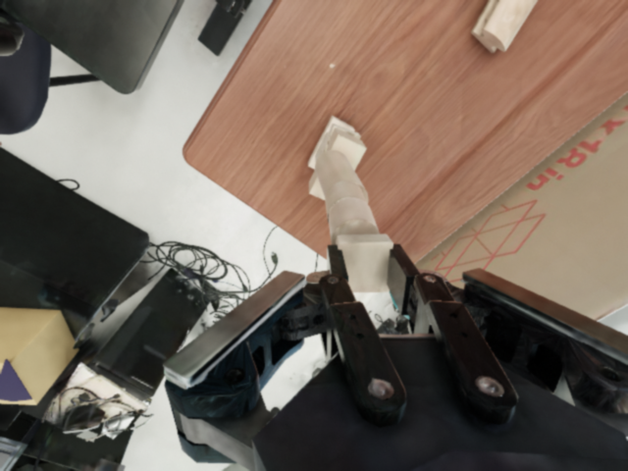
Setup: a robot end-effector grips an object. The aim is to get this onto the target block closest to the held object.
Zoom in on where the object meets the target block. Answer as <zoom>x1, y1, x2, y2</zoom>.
<zoom>270, 200, 400, 330</zoom>
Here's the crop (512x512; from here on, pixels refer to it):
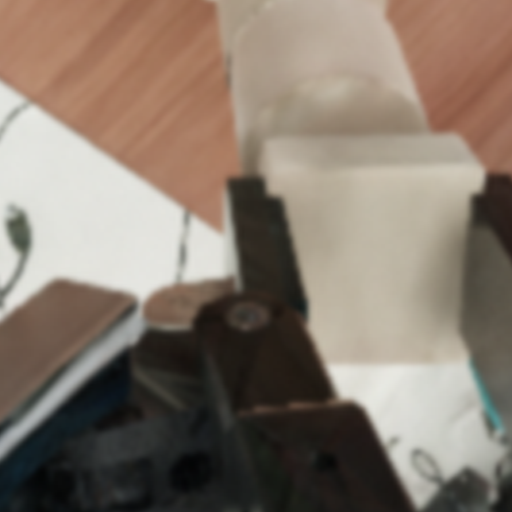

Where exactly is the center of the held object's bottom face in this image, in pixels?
[355, 229]

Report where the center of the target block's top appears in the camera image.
[337, 160]

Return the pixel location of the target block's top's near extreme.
[315, 77]

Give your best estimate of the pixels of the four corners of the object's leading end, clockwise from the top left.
[258, 135], [459, 131], [447, 318], [256, 321]

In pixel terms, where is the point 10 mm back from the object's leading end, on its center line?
[366, 256]

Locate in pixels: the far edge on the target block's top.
[356, 237]

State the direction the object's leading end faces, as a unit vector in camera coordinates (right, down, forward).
[-0.01, -0.32, 0.95]

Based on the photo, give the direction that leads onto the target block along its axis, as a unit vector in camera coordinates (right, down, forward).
[-0.02, -0.51, 0.86]

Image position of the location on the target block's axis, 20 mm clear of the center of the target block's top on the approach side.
[357, 240]

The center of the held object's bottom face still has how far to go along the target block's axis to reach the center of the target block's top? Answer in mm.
5 mm

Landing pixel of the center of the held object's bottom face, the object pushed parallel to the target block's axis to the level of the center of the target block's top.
[350, 211]

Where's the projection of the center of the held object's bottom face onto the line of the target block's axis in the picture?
[341, 177]

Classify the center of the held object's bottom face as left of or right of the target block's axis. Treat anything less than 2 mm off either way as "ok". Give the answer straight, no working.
ok

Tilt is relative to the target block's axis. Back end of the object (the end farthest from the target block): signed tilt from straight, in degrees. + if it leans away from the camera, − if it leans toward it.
-12°

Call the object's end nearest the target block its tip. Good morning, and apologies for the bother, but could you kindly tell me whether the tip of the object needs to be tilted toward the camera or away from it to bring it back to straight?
Toward

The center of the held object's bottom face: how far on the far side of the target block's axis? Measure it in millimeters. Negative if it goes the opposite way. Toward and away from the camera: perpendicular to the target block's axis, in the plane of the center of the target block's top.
9
